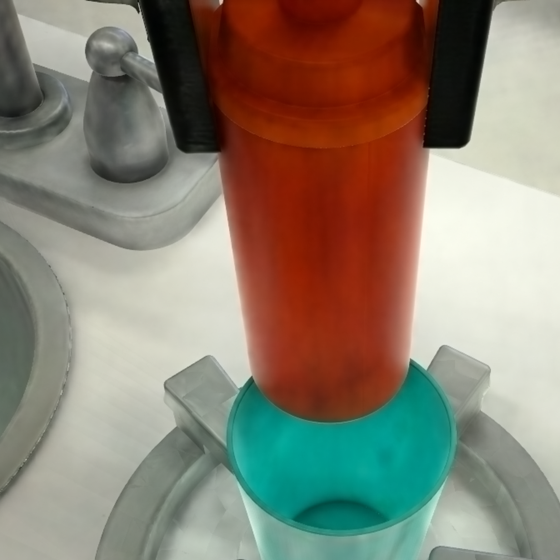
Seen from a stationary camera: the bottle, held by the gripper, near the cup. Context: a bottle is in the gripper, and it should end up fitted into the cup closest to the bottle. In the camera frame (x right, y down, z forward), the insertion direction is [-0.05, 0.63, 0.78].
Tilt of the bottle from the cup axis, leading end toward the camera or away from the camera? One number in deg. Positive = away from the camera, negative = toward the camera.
0

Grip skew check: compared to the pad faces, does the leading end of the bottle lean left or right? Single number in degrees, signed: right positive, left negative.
-2

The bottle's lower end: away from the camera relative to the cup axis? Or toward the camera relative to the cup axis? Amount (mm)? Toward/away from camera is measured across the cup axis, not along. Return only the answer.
Away, 17 mm

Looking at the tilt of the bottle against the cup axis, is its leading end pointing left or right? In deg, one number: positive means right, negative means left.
-1

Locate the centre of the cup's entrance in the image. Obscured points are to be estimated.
[342, 429]

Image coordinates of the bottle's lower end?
[329, 359]

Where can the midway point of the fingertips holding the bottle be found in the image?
[324, 111]

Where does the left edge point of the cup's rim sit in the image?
[231, 428]

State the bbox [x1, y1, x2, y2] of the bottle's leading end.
[250, 298, 408, 426]

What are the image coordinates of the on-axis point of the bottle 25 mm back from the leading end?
[331, 285]

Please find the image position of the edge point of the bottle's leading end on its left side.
[249, 357]

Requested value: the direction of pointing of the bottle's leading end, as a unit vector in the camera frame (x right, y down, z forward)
[-0.06, 0.62, 0.78]

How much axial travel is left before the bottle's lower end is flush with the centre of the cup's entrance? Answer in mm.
2 mm

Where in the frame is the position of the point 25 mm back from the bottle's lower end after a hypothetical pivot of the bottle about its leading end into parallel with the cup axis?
[329, 284]

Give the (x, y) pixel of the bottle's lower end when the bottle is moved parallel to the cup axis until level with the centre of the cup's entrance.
[329, 364]
